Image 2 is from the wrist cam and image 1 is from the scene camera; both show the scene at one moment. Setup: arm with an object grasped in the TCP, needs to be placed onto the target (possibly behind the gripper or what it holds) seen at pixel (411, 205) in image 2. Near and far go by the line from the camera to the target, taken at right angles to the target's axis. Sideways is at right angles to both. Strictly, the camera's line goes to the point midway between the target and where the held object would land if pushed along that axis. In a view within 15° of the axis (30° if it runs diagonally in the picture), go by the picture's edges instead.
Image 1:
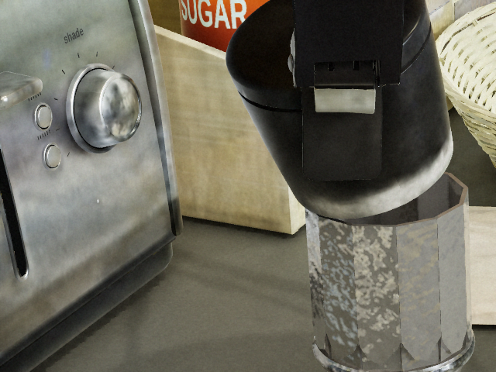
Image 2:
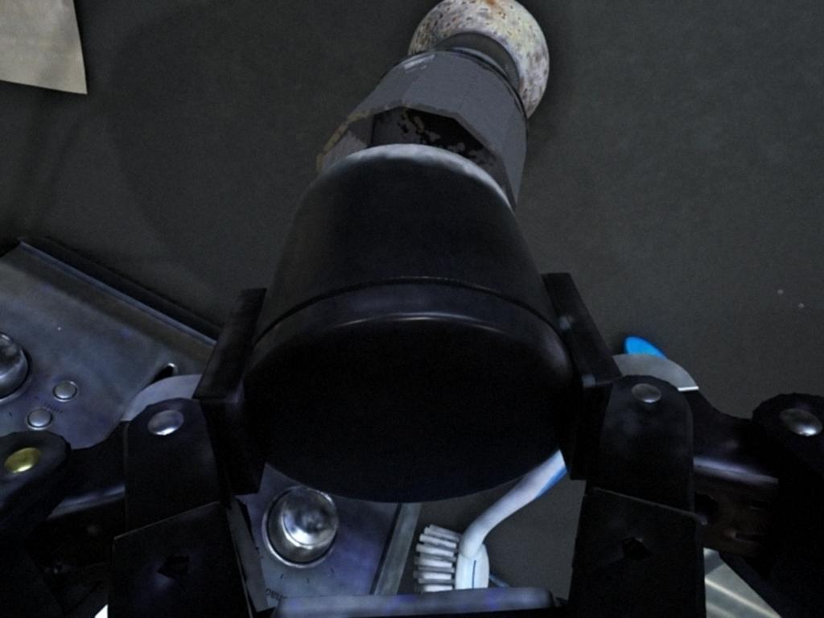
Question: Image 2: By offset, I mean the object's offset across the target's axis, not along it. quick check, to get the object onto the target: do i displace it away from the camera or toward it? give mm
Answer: toward the camera, 3.4 mm
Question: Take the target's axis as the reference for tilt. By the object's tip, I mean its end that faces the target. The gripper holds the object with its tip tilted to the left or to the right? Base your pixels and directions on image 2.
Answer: The tip is tilted to the left.
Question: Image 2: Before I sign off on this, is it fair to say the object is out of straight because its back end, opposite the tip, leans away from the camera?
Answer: Yes
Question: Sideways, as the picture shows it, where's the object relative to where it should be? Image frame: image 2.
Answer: Too far right
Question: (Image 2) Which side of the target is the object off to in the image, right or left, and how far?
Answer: Right, 1.7 mm
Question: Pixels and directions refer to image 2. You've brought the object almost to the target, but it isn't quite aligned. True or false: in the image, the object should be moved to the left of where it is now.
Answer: True
